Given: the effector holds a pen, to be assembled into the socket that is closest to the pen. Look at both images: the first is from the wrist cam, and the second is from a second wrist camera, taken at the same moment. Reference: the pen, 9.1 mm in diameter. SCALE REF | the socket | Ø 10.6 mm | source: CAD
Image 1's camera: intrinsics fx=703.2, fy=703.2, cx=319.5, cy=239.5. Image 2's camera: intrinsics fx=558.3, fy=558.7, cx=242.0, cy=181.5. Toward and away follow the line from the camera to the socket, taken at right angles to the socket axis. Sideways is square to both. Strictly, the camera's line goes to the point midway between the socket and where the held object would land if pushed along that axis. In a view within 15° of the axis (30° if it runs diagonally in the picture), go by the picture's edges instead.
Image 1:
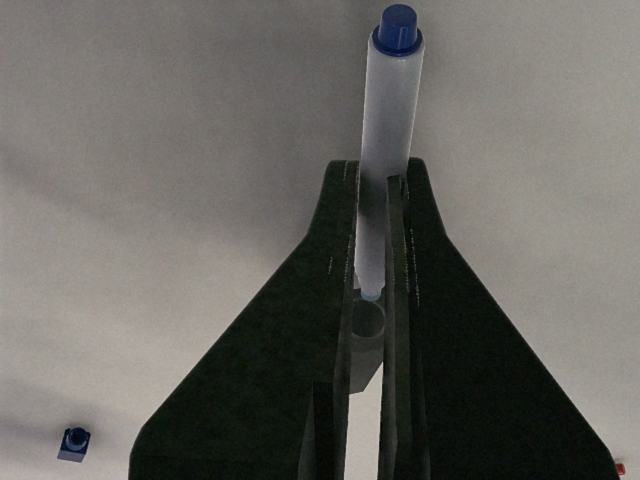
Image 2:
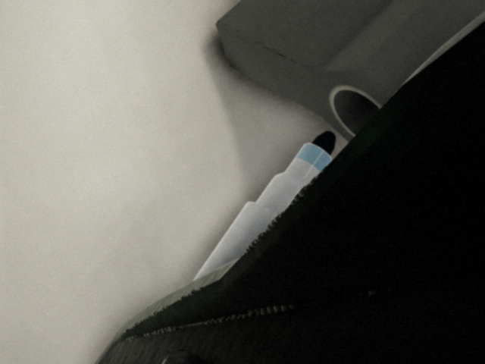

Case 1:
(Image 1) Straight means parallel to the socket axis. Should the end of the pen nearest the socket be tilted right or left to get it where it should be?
left
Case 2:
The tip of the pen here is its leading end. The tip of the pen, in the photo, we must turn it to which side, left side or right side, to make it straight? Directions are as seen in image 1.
left
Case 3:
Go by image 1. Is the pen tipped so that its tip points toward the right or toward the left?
Its tip points toward the right.
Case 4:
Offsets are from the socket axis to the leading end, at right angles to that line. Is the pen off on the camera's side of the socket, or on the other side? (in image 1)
the other side
